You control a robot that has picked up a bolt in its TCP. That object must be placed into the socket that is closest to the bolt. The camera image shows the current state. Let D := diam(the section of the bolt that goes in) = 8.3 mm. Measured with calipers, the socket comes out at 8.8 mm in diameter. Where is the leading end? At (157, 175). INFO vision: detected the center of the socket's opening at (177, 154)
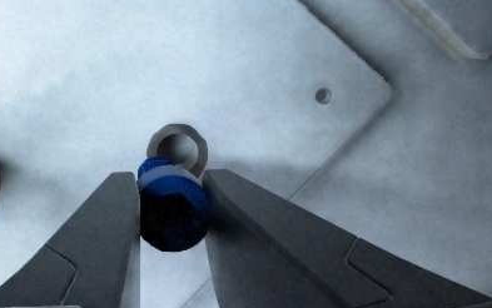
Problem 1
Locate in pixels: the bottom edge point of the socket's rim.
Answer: (177, 174)

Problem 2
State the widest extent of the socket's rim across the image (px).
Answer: 43 px

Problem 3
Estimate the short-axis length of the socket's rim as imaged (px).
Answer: 41 px

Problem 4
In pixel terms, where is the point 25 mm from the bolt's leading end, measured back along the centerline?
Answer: (171, 208)

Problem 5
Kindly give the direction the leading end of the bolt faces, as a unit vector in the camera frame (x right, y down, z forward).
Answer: [0.02, -0.12, 0.99]

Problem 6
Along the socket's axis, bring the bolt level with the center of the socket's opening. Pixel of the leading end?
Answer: (156, 171)

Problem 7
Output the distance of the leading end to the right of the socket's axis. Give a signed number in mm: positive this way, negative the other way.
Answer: -4.3

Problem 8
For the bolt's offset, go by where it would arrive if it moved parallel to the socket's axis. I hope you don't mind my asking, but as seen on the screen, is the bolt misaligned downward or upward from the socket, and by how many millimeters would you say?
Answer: Downward, 3.7 mm

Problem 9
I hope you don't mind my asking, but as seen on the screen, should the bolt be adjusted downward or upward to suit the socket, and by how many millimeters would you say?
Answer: Upward, 3.7 mm

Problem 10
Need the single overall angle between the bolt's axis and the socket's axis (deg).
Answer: 3.3°
